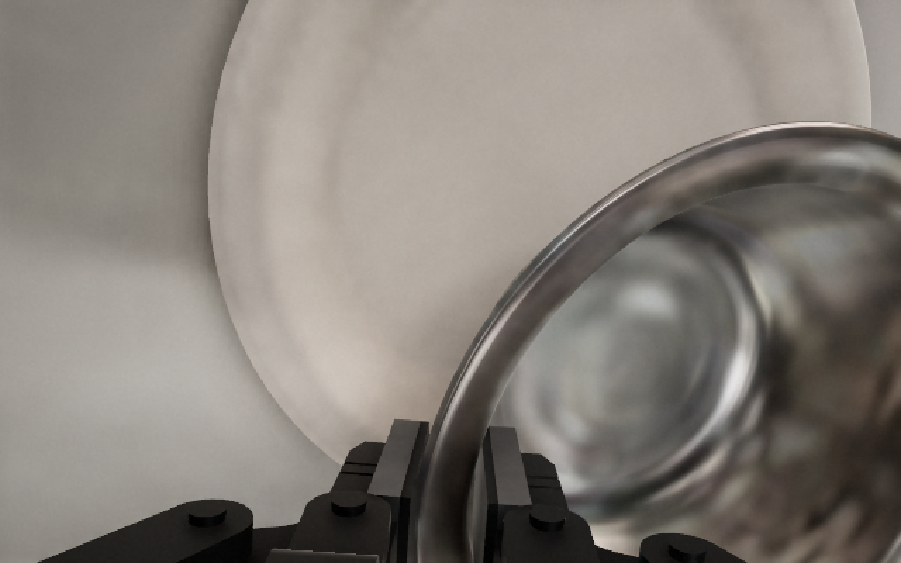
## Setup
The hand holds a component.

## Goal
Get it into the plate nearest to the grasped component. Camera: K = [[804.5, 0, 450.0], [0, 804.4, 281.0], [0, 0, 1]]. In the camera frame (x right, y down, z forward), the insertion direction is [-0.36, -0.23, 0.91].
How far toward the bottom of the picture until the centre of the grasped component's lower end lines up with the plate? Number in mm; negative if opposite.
-38.0

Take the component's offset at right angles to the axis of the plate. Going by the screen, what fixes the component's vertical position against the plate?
Bring it higher

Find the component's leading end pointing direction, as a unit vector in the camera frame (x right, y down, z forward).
[-0.33, -0.34, 0.88]

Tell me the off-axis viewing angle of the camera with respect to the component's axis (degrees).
41

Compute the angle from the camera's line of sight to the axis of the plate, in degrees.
32

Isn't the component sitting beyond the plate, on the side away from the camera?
Yes

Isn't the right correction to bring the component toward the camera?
Yes

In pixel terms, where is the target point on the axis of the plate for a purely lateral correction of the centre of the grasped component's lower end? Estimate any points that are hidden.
(618, 193)

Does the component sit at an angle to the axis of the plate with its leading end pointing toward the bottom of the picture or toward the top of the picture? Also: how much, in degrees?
7 deg up

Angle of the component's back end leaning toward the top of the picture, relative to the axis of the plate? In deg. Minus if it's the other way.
-7

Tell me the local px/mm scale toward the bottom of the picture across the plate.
4.1

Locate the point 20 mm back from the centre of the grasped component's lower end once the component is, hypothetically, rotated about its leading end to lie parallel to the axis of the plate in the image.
(670, 396)

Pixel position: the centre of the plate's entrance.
(594, 188)

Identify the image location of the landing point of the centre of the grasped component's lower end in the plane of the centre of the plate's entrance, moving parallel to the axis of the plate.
(598, 353)
